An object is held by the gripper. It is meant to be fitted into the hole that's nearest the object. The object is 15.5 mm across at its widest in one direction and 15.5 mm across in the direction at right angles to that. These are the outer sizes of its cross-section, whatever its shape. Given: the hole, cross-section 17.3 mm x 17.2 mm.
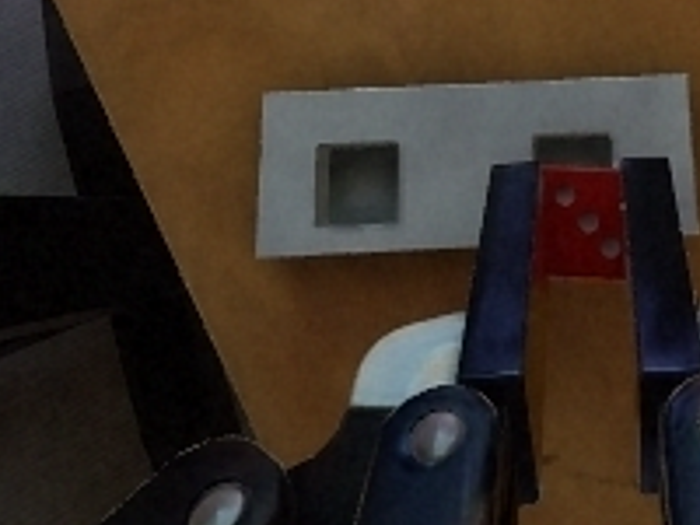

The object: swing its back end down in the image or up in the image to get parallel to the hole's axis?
down
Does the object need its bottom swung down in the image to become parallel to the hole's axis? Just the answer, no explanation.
no
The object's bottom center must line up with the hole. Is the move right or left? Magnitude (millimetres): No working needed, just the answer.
3.3 mm left
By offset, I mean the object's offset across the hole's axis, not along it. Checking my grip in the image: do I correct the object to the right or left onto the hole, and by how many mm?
Left, 3.3 mm
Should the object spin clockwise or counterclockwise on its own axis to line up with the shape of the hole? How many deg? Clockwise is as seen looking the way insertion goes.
6 degrees counterclockwise
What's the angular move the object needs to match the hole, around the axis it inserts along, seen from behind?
6 degrees counterclockwise
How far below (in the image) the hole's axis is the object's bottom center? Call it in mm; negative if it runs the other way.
10.5
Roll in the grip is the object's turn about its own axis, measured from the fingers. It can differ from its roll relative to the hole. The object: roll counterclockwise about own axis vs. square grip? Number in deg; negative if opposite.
-6
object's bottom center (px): (591, 232)
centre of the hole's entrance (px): (573, 173)
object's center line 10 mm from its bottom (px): (589, 224)
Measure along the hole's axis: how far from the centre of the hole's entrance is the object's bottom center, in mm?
Can't tell exactly when looking along the axis: roughly 23 to 41 mm. A side view would settle it.
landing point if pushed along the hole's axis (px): (588, 224)
